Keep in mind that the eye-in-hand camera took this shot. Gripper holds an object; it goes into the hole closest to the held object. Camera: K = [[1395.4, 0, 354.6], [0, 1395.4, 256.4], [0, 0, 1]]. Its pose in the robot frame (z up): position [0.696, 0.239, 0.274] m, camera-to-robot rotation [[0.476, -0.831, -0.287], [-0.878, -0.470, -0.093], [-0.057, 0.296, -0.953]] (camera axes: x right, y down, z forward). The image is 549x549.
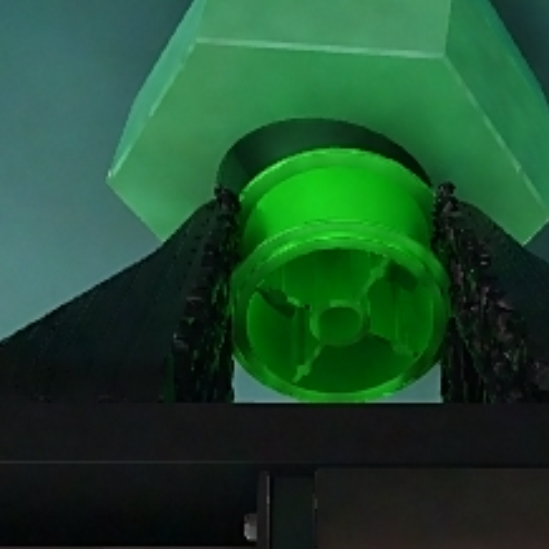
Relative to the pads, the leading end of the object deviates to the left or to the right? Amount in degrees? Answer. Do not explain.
Left, 1°
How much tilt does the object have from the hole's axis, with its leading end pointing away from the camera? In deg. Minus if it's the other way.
12
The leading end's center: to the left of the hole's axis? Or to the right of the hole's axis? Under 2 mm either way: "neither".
Right
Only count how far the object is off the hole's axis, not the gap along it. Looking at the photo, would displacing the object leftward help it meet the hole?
Yes
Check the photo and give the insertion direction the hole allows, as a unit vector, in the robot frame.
[0.48, 0.17, -0.86]
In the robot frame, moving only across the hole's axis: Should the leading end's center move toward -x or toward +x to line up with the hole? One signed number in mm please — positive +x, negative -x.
-1.1
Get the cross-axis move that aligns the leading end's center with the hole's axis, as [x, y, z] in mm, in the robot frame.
[-1.1, 2.4, -0.2]
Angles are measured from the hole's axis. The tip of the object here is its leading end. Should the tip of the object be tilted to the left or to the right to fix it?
The tip should be tilted to the right.
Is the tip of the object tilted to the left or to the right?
The tip is tilted to the left.
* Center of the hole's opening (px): (325, 201)
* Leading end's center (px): (335, 235)
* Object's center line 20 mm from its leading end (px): (339, 316)
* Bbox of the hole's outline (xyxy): [215, 118, 436, 276]
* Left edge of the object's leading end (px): (226, 223)
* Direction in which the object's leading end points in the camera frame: [-0.04, -0.60, 0.80]
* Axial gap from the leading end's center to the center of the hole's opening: 7.3 mm
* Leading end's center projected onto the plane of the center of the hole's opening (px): (341, 202)
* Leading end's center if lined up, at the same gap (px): (319, 234)
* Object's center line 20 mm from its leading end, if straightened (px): (317, 334)
